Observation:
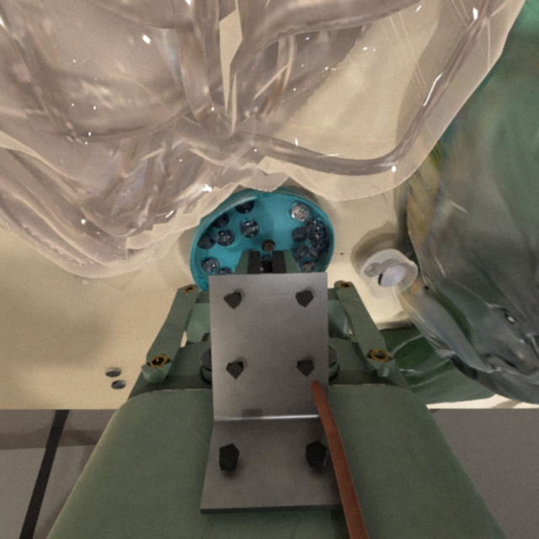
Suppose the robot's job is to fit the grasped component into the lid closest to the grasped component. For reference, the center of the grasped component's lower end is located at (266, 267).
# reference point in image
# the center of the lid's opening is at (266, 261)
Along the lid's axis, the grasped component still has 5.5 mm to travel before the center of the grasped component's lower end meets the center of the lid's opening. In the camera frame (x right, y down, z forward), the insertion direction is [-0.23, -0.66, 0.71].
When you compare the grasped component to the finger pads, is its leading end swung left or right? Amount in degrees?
Unclear from this view: probably between 19° left and 28° right. A closer look or another angle would help.
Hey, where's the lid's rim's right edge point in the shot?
(332, 238)
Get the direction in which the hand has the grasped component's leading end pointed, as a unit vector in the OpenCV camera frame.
[-0.03, -0.54, 0.84]
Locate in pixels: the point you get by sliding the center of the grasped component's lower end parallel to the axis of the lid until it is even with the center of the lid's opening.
(264, 262)
